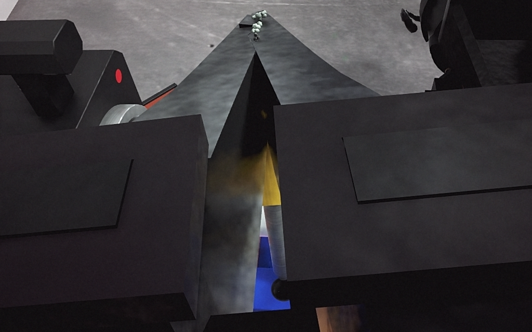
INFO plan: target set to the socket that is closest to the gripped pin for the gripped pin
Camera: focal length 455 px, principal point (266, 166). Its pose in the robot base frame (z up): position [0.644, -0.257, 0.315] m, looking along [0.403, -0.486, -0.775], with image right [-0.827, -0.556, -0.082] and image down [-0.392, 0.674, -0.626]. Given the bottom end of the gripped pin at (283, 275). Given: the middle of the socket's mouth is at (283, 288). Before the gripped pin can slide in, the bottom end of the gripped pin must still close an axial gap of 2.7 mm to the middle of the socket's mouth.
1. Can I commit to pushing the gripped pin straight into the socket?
Not yet. Swing the gripped pin's top 3° nearer to the camera, pivoting on its leading end. Shift the gripped pin 4.0 mm nearer to the camera. Then guide it straight in.

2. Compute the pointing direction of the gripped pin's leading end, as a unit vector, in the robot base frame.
[-0.04, 0.04, -1.00]

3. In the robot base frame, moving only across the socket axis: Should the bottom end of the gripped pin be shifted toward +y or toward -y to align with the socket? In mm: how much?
3.4 mm +y

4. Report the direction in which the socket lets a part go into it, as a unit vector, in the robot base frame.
[0.00, 0.00, -1.00]

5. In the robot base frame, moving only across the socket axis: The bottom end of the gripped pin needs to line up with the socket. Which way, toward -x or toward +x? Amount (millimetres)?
2.1 mm -x
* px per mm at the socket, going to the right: 2.8
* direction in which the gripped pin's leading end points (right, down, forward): [0.09, 0.67, 0.74]
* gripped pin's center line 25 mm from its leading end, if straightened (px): (279, 241)
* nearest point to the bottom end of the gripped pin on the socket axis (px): (283, 285)
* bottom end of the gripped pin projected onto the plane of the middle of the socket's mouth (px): (284, 278)
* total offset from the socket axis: 4.0 mm
